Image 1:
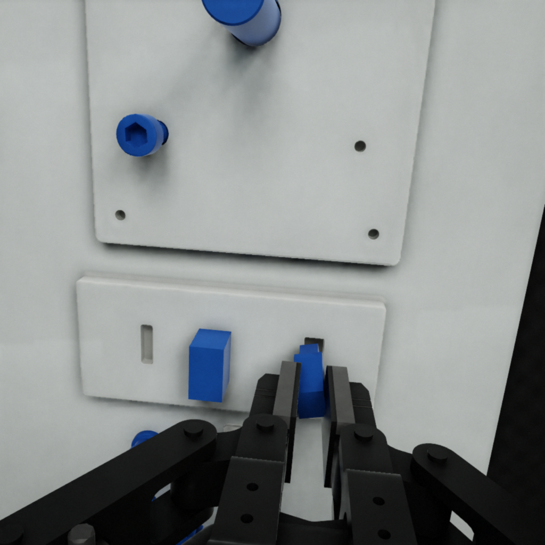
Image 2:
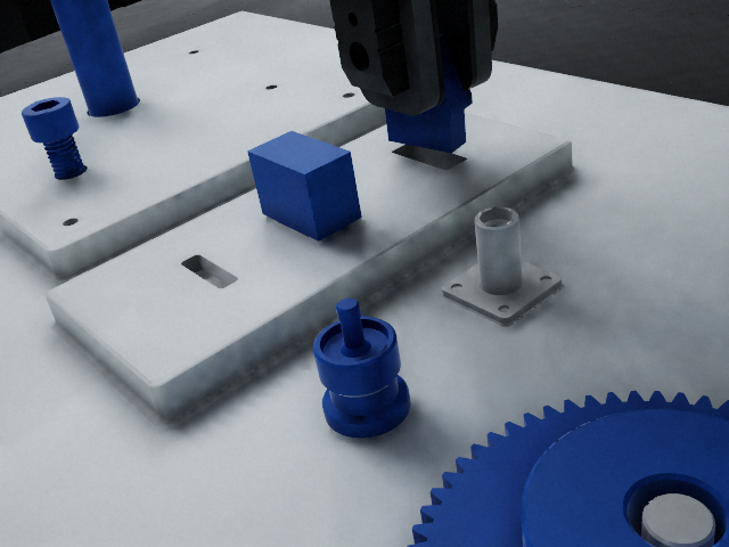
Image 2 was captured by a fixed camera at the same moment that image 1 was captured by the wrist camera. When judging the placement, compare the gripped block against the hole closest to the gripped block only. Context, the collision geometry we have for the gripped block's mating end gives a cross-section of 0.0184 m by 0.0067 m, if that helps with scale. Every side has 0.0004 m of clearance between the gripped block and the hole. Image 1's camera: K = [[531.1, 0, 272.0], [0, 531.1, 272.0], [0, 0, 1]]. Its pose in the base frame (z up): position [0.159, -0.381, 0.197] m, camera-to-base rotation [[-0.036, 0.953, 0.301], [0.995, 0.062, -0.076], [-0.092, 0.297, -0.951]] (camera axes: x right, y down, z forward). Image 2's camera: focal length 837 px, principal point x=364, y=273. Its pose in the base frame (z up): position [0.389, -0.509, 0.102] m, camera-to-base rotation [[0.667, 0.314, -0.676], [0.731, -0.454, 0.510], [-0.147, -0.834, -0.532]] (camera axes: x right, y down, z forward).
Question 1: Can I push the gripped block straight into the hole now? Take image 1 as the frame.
Not yet. Turn the gripped block 10.5° clockwise, as seen from its rear end. Then guide it straight in.
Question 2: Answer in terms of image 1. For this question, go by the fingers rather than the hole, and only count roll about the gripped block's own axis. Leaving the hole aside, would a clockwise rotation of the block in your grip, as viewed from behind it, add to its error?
No
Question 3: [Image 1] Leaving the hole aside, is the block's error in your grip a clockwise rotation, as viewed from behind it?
No
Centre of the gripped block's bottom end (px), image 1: x=312, y=366
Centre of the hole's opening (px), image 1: x=312, y=361
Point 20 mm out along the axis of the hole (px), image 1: x=311, y=388
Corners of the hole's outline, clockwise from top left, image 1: x=304, y=337, x=324, y=339, x=321, y=385, x=301, y=383
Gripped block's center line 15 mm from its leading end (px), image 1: x=311, y=387
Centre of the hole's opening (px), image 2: x=428, y=154
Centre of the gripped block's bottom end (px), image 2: x=426, y=141
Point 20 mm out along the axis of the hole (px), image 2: x=419, y=76
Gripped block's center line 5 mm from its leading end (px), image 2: x=425, y=122
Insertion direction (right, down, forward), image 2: [0.15, 0.83, 0.53]
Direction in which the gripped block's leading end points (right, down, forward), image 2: [0.12, 0.83, 0.54]
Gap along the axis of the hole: 4 mm
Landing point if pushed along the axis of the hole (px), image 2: x=428, y=155
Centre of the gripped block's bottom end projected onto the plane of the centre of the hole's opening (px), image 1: x=312, y=362
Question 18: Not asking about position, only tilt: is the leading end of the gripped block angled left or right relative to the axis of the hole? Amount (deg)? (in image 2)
Left, 1.5°
